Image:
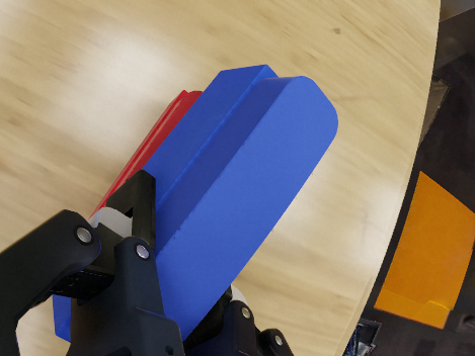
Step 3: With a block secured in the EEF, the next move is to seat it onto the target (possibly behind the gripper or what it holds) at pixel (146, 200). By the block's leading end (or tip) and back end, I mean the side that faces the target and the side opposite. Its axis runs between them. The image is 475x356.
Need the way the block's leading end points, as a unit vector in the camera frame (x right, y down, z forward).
[-0.38, -0.12, 0.92]
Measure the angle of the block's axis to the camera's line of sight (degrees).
23°
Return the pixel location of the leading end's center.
[160, 198]
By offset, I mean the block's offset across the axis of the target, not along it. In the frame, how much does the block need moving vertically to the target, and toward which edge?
2 mm, toward the bottom edge
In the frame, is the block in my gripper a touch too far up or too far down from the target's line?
up
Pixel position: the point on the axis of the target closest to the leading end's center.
[150, 202]
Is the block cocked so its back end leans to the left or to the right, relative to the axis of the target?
right
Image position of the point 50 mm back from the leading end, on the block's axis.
[206, 237]
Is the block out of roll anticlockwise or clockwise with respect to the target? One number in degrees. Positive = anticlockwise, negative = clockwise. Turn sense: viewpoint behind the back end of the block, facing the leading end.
-3
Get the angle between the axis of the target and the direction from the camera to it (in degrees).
9°
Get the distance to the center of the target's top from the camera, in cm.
17.5 cm
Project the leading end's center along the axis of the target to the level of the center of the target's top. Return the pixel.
[155, 196]
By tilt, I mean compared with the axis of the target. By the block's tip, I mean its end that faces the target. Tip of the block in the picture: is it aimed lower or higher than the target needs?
higher
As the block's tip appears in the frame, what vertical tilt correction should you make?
Tip tilted down
